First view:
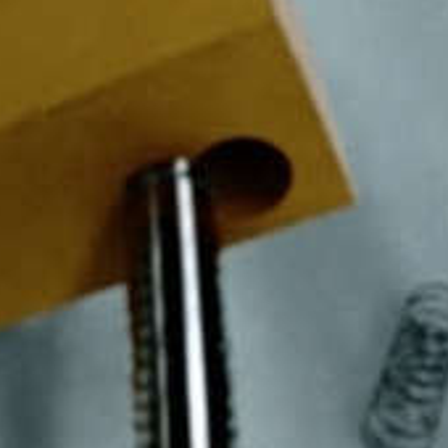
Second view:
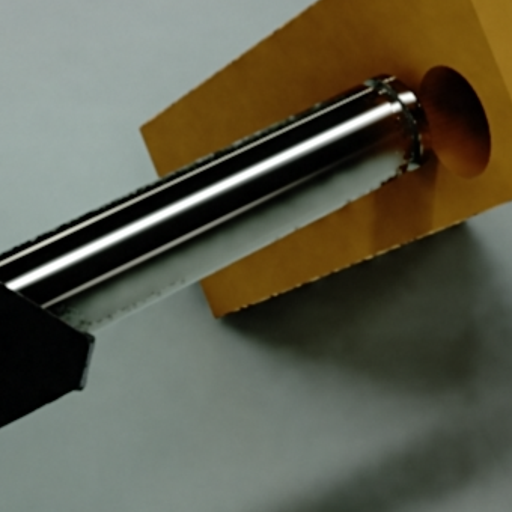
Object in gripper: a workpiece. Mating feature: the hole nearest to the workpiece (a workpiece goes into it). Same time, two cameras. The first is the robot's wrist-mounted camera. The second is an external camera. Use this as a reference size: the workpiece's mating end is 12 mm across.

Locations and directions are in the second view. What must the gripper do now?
Tilt the workpiece's rear end 6° toward the top of the picture and 2° to the near side, pivoting on its leading end. Shift the workpiece 0.0025 m toward the bottom of the picture and 0.0091 m to the near side. Then push it straight in.
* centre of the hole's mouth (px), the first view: [240, 179]
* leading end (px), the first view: [168, 190]
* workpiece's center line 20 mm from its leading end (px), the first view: [177, 314]
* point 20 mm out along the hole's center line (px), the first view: [258, 290]
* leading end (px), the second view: [404, 118]
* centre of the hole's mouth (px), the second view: [454, 122]
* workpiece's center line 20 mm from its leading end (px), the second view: [265, 186]
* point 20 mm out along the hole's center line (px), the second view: [309, 175]
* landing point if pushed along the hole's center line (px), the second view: [409, 116]
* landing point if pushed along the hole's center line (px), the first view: [168, 186]
